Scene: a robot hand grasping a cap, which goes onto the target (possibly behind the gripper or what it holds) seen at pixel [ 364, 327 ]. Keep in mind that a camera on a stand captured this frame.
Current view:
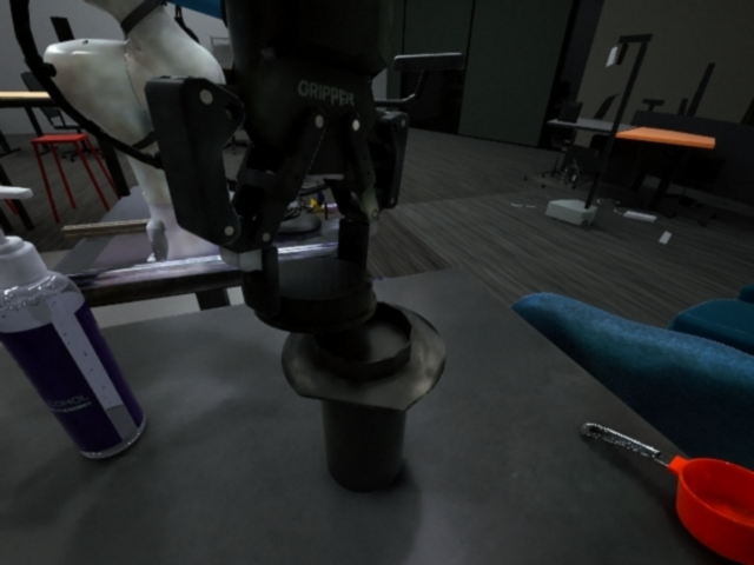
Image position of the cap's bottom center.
(316, 302)
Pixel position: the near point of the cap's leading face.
(314, 335)
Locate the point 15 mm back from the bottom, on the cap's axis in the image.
(316, 280)
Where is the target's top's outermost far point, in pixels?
(360, 299)
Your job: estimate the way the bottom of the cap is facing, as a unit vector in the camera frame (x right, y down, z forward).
[-0.07, 0.92, 0.39]
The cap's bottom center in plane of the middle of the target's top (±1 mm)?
no
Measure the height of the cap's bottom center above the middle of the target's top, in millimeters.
13.7 mm
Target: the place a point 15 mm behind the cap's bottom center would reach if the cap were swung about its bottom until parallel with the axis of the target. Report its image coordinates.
(314, 282)
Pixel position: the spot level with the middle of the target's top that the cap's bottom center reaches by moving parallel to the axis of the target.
(318, 320)
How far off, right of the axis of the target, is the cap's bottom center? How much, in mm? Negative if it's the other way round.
-28.7
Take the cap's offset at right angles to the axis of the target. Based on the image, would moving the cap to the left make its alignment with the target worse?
Yes
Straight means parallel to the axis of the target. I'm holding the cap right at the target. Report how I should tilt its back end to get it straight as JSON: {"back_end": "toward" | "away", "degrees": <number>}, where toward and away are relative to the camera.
{"back_end": "toward", "degrees": 7}
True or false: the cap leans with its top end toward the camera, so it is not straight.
False
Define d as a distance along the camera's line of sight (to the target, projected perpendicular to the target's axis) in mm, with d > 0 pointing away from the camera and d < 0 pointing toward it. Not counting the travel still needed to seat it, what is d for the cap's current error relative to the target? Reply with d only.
9.7
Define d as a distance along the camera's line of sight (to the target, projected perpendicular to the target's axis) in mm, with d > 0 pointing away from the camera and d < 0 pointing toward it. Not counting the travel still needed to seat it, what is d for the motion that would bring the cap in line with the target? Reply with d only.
-9.7
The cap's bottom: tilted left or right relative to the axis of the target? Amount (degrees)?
left, 4 deg
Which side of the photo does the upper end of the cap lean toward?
The right.
